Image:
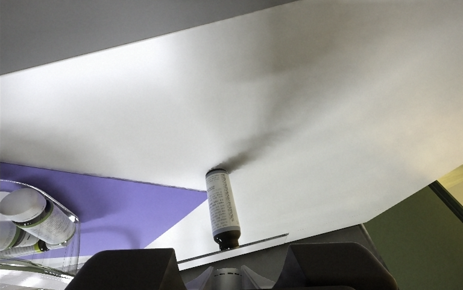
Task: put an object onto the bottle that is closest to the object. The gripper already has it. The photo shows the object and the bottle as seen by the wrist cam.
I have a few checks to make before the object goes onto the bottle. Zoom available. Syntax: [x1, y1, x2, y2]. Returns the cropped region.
[180, 190, 280, 290]
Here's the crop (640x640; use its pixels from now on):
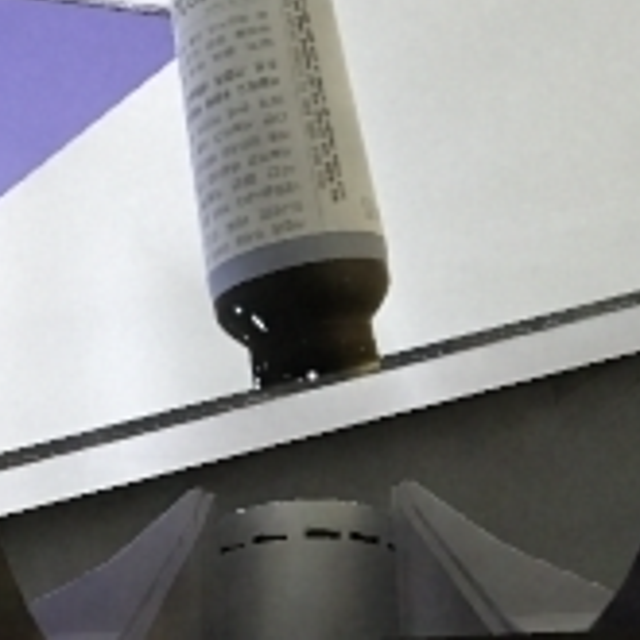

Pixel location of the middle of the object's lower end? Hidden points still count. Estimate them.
(304, 526)

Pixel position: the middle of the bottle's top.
(317, 377)

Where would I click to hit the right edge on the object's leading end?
(395, 521)

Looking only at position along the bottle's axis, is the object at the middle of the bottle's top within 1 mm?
No

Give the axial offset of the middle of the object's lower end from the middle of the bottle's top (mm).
15 mm

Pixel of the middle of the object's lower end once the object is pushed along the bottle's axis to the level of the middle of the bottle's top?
(281, 382)

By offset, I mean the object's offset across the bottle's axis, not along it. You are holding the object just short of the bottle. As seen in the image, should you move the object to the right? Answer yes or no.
Yes

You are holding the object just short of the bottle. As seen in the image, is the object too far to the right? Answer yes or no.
No

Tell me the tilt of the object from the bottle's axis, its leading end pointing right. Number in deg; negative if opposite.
9.2

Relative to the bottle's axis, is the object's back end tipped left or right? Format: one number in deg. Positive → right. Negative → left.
-9.2

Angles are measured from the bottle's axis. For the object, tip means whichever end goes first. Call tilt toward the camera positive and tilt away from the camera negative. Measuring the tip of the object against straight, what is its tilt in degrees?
-10.2°

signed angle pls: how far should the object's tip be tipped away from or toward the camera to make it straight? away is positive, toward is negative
-10.2°

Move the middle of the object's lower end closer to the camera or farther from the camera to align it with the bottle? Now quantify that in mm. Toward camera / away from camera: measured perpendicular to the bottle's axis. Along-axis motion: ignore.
Can't tell exactly from this view: probably between 5 mm closer and 7 mm farther. I'd look again from closer, or from another side.
